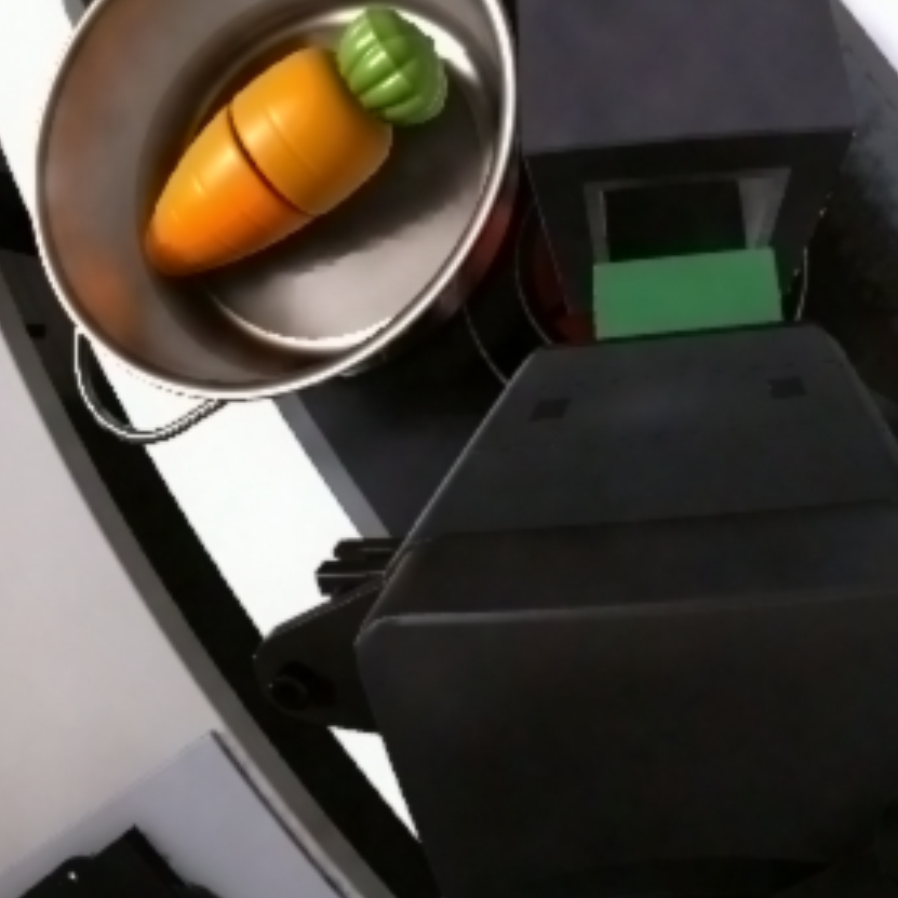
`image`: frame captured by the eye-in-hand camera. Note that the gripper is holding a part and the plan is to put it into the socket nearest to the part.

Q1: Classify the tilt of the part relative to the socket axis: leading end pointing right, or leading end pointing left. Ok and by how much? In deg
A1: Right, 1 degree
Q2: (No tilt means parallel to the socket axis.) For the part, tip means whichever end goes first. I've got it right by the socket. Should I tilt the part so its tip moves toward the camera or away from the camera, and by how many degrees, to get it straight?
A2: Tip toward the camera, 9°
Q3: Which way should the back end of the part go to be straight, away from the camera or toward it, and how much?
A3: Away from the camera, 9 degrees.
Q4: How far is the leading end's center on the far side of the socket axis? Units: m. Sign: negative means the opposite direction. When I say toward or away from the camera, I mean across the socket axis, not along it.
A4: -0.0045
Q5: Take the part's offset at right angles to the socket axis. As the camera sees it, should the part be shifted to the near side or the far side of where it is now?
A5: the far side
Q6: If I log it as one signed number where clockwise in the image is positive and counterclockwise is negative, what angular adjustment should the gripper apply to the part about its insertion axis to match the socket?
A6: 5°
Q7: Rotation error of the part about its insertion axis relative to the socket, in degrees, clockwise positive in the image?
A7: -5
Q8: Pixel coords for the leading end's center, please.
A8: (690, 311)
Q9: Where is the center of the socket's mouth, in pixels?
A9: (683, 232)
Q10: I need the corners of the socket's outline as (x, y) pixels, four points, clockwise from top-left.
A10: (598, 191), (774, 177), (750, 265), (610, 277)
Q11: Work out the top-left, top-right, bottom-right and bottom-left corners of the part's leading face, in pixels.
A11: (593, 263), (773, 246), (768, 351), (625, 364)
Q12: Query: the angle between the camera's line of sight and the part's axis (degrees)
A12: 63 degrees
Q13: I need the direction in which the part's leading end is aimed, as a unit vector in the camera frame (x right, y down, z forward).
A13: [-0.06, -0.92, 0.38]
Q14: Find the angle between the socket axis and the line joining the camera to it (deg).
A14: 66 degrees
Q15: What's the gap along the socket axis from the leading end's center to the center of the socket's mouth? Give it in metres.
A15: 0.0162 m
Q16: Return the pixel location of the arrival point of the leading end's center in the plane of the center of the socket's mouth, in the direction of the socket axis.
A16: (680, 222)
